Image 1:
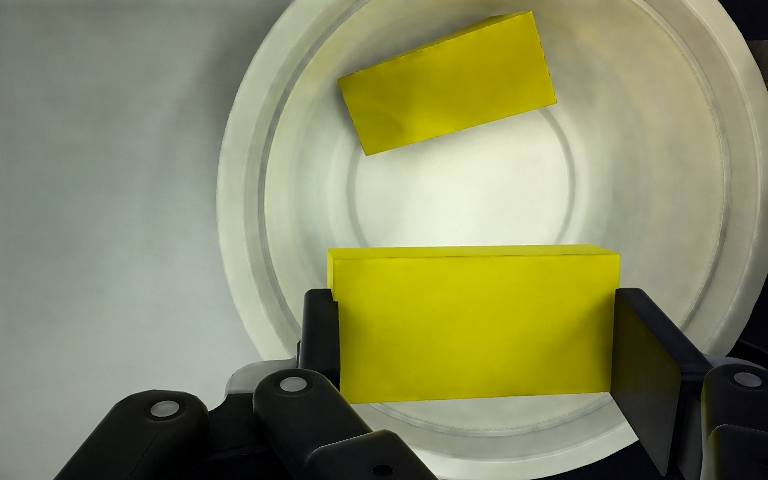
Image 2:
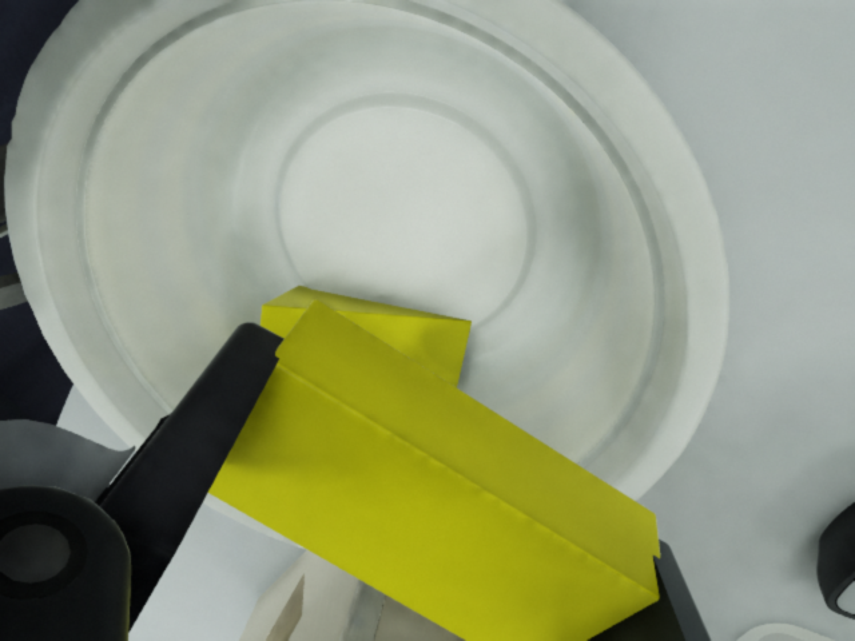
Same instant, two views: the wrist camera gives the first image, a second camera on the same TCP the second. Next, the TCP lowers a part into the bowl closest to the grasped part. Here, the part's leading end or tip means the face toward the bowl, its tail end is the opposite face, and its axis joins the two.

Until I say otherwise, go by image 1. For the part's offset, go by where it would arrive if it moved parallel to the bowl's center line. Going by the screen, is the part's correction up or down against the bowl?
The correction is up on the screen.

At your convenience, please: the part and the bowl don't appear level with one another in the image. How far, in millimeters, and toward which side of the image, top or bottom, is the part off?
Toward the bottom, 19.2 mm

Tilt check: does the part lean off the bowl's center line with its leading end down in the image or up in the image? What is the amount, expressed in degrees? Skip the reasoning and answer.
Down, 0.8 deg

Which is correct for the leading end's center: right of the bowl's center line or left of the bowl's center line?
Left

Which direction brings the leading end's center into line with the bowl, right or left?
Right

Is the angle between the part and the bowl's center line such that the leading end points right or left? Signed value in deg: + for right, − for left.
-1.3
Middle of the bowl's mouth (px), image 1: (512, 207)
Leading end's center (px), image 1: (461, 312)
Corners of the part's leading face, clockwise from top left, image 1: (327, 247), (591, 243), (586, 371), (327, 382)
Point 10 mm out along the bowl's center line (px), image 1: (523, 211)
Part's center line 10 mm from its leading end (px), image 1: (473, 322)
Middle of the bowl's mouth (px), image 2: (339, 344)
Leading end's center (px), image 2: (439, 463)
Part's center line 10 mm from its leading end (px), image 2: (425, 514)
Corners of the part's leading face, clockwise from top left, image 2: (315, 296), (657, 513), (536, 593), (242, 418)
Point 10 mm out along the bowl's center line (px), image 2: (324, 372)
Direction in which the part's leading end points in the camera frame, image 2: [0.22, -0.53, 0.82]
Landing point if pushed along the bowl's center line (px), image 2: (470, 338)
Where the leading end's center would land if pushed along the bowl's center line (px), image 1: (431, 280)
